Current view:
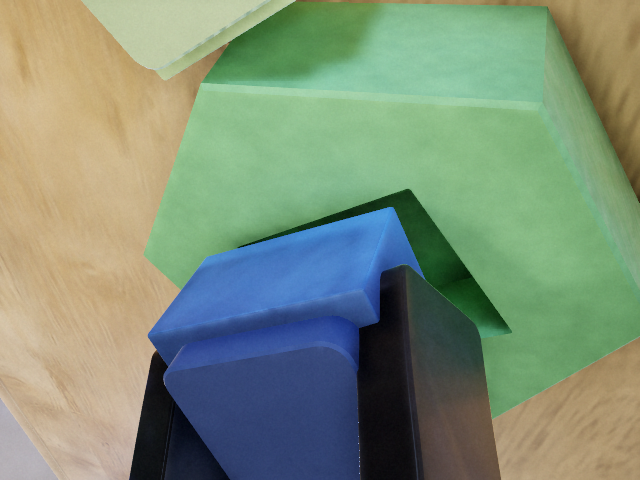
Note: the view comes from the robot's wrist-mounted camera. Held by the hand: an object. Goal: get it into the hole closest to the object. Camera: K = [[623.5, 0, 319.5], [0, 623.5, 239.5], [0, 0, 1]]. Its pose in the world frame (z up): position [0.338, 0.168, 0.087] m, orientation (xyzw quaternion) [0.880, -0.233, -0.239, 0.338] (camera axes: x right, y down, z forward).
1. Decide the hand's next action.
Swing the object's rear end 3° right and 13° away from the camera, pivoting on its leading end. Roll it 7° counterclockwise, as seen from its rear end. Shift the object 4 mm right. Then guide it straight in.
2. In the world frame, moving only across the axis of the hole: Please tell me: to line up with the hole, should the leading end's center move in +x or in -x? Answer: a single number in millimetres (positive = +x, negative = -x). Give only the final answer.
3
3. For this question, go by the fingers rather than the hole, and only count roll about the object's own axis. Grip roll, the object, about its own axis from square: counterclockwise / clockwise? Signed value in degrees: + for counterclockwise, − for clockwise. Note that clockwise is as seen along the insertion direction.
-7
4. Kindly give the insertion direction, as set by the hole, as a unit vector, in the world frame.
[0.00, 0.00, -1.00]
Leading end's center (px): (336, 317)
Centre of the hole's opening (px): (372, 289)
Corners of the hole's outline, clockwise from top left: (235, 247), (409, 187), (513, 333), (345, 361)
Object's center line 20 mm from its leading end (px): (297, 413)
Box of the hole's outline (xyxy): [235, 187, 513, 361]
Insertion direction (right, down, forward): [0.26, -0.71, 0.66]
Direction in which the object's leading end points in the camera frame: [0.27, -0.52, 0.81]
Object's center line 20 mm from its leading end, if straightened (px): (299, 433)
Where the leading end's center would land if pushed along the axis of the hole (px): (346, 283)
